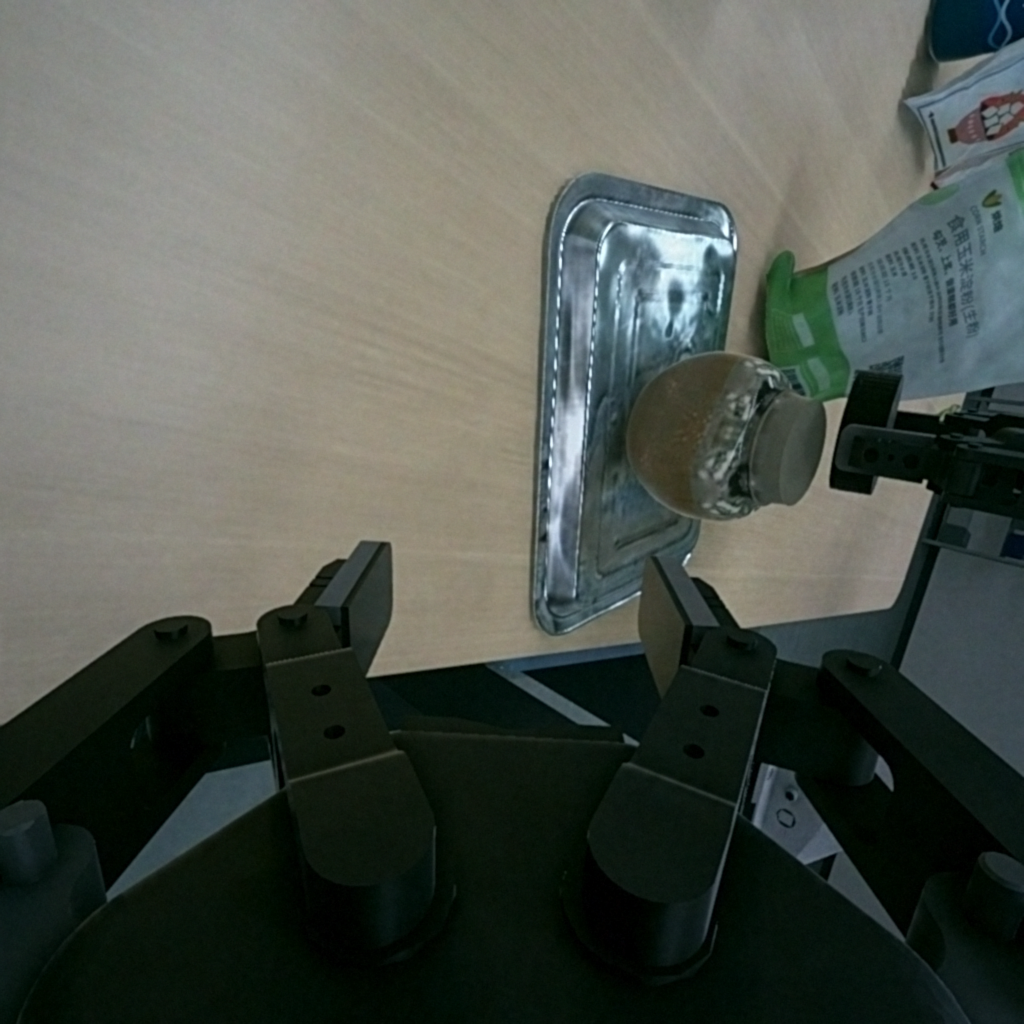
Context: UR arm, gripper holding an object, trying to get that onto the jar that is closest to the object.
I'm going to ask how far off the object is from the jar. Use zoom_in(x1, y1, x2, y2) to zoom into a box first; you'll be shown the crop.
zoom_in(650, 300, 950, 600)
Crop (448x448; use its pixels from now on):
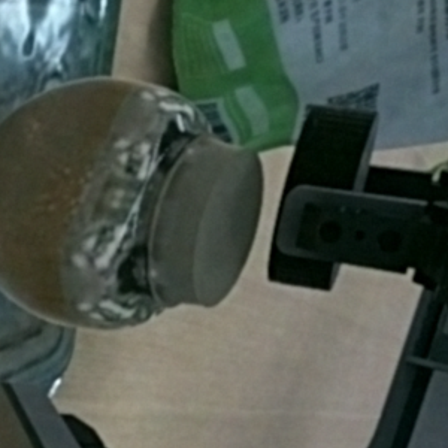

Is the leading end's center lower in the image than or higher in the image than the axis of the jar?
Higher

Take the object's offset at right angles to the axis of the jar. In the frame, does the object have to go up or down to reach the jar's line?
It has to go down in the frame.

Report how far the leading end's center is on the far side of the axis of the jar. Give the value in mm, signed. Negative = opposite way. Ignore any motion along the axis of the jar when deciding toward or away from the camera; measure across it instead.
31

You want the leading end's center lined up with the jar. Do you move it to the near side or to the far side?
Near side

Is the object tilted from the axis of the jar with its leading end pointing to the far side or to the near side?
Near side

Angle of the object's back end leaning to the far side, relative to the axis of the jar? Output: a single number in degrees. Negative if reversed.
10

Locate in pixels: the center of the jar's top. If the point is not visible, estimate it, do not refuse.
[230, 229]

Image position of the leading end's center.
[292, 194]

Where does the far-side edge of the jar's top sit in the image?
[257, 232]

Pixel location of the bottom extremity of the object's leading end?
[269, 281]

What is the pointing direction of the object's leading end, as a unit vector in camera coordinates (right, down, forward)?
[-0.82, -0.23, 0.53]

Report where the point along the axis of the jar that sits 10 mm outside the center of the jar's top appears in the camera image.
[260, 235]

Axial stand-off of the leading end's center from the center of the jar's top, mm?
7 mm

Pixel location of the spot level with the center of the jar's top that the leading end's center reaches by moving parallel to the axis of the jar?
[270, 191]
